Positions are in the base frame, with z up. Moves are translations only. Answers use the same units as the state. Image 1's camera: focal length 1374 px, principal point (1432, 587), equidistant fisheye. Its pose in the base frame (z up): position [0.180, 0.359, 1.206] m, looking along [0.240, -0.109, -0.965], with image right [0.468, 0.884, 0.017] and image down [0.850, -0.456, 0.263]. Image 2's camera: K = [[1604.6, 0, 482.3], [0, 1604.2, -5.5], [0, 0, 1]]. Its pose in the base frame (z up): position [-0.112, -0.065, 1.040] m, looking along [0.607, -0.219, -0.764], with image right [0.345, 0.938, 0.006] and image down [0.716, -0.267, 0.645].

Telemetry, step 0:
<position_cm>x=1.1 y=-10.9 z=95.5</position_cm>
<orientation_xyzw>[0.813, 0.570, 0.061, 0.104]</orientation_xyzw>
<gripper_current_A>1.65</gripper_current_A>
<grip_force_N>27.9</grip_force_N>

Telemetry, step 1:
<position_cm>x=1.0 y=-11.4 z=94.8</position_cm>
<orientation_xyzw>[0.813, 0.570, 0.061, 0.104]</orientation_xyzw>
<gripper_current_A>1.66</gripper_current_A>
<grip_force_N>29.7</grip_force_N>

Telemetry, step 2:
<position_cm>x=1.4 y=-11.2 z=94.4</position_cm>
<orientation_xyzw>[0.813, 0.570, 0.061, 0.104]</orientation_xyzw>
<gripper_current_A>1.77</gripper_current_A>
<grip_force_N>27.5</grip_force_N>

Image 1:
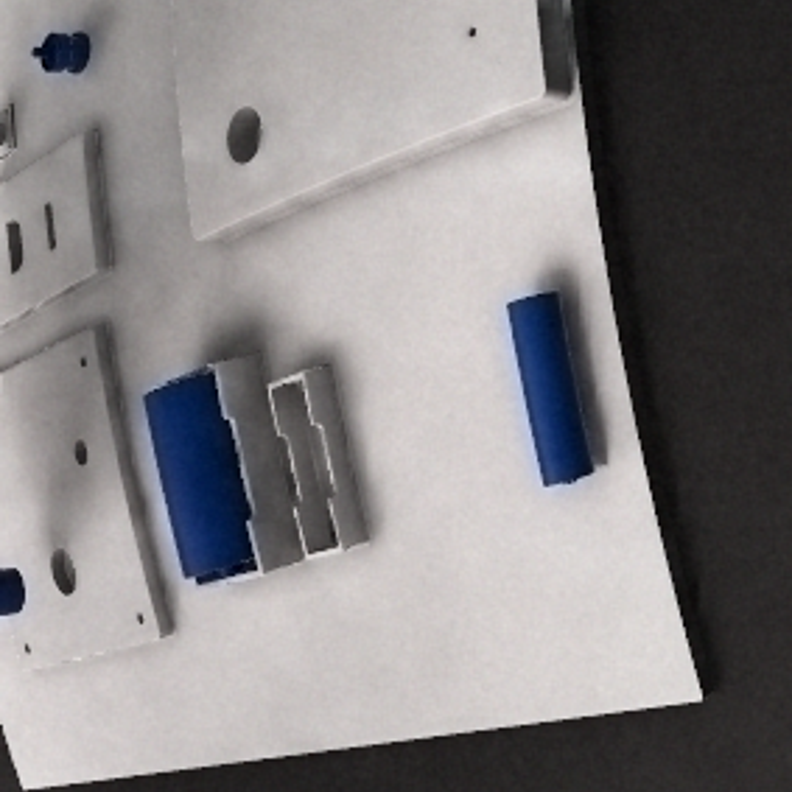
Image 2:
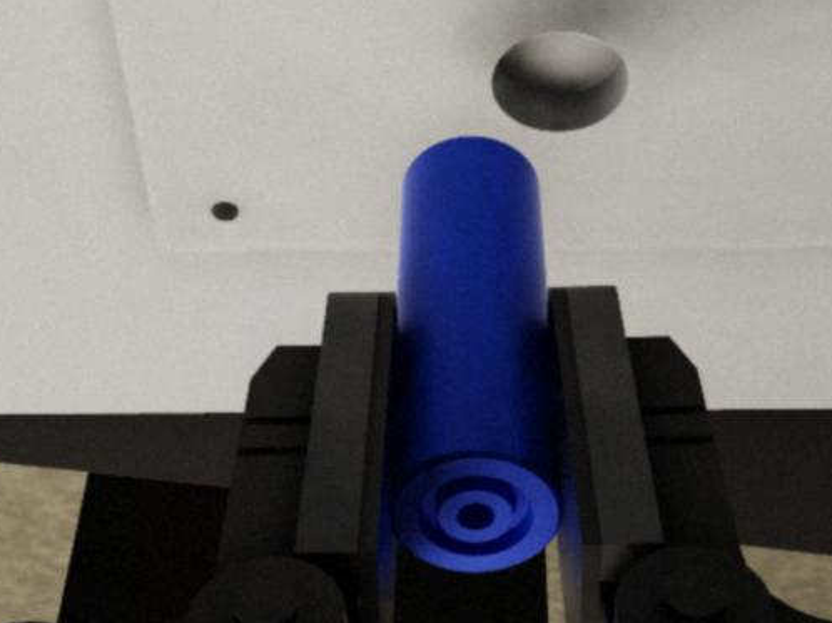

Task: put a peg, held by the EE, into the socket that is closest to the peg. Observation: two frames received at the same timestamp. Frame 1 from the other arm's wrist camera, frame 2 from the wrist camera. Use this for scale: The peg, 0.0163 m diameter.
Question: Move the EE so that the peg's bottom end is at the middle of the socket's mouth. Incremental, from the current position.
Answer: x=0.3 y=1.1 z=-1.8

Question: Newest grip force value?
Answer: 27.5 N
